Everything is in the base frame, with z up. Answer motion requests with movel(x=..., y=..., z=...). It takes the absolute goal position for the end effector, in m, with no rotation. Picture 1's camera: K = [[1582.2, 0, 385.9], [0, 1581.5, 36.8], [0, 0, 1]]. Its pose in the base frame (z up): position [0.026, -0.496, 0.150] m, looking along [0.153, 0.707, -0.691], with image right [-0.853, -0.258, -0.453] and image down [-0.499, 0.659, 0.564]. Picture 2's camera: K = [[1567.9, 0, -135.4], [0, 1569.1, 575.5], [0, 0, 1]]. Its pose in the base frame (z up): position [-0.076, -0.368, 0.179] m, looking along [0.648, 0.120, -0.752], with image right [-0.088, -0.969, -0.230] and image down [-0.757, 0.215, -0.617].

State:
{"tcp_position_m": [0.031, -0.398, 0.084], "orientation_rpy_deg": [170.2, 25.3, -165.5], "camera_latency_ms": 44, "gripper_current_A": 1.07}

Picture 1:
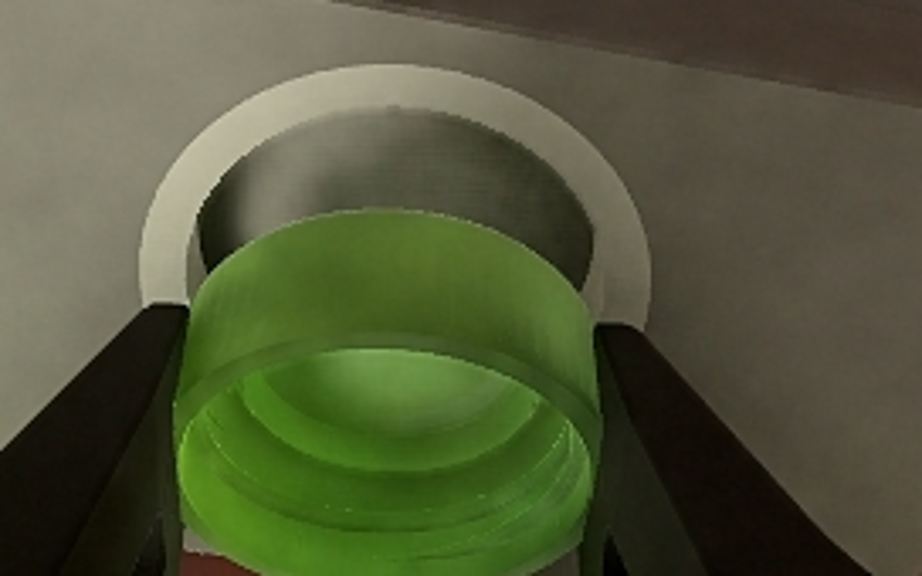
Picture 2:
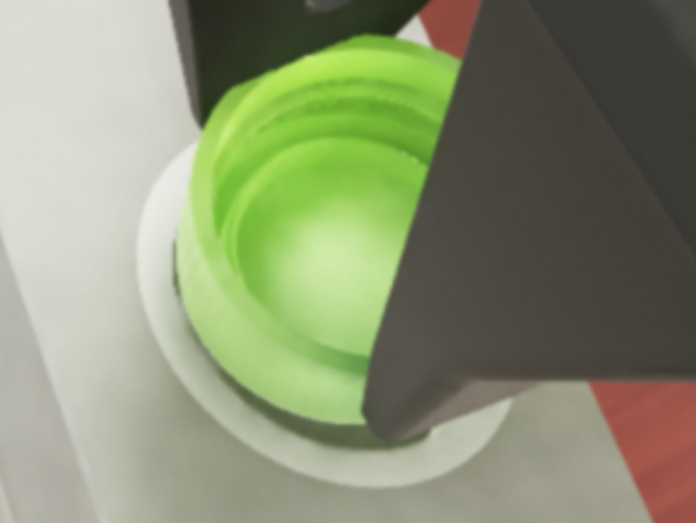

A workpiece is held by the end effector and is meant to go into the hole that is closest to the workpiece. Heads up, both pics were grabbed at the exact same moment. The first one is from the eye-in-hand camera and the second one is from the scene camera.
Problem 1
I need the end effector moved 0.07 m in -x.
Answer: movel(x=-0.039, y=-0.398, z=0.084)
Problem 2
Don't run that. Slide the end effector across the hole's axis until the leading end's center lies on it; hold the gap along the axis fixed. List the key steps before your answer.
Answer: Now at [0.031, -0.398, 0.084]
Move by [0.000, -0.002, 0.000]
x: 0.031 + 0.000 = 0.031
y: -0.398 - 0.002 = -0.400
z: 0.084 + 0.000 = 0.084
Final answer: movel(x=0.031, y=-0.400, z=0.084)
